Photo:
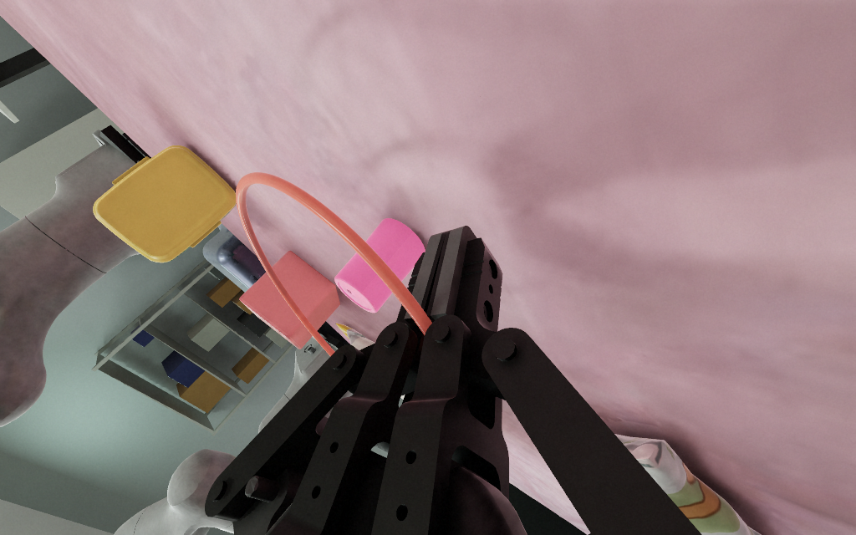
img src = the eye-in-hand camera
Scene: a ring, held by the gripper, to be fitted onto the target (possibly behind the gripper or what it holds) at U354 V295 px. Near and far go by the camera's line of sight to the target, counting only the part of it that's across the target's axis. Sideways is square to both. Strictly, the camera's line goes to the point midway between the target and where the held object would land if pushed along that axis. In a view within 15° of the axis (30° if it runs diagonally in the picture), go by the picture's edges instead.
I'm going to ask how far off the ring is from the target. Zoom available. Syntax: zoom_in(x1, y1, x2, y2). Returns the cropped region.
zoom_in(190, 0, 710, 520)
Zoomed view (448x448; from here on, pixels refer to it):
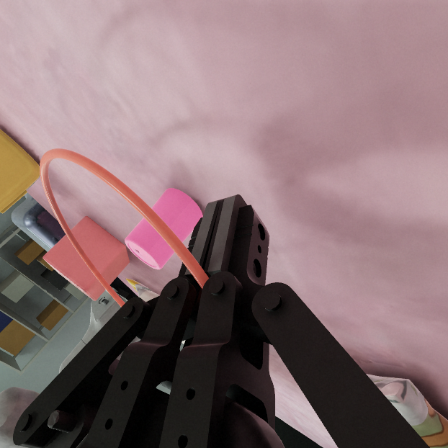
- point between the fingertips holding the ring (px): (232, 224)
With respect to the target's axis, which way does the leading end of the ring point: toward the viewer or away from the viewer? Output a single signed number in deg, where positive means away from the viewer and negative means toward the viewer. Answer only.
+5
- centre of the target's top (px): (142, 255)
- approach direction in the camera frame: [0.56, -0.72, 0.41]
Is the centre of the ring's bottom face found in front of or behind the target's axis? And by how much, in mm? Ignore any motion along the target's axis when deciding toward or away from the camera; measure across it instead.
Unclear from this view: somewhere between 22.0 mm in front and 10.0 mm in front. A closer look or another angle would help.
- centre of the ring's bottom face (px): (135, 275)
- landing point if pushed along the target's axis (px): (152, 255)
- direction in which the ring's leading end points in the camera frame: [0.65, -0.57, 0.50]
